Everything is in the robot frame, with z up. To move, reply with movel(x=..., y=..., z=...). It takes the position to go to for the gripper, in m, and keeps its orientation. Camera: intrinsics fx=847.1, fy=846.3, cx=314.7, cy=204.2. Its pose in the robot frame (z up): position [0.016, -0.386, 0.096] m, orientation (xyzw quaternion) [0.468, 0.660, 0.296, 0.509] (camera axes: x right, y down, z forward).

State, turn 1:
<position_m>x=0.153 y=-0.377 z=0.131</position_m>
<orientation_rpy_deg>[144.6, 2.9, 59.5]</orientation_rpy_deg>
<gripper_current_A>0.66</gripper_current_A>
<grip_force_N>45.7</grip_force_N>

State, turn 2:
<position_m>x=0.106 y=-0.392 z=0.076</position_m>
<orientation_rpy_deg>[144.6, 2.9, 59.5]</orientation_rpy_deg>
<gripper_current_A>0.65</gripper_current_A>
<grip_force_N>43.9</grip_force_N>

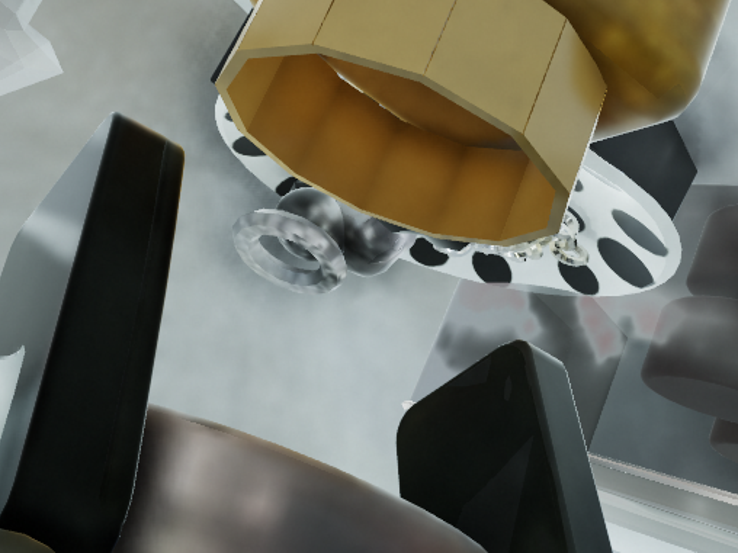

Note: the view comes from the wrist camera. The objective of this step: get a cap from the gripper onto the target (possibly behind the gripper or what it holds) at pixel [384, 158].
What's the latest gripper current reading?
0.65 A

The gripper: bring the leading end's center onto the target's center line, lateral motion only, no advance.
movel(x=0.106, y=-0.395, z=0.076)
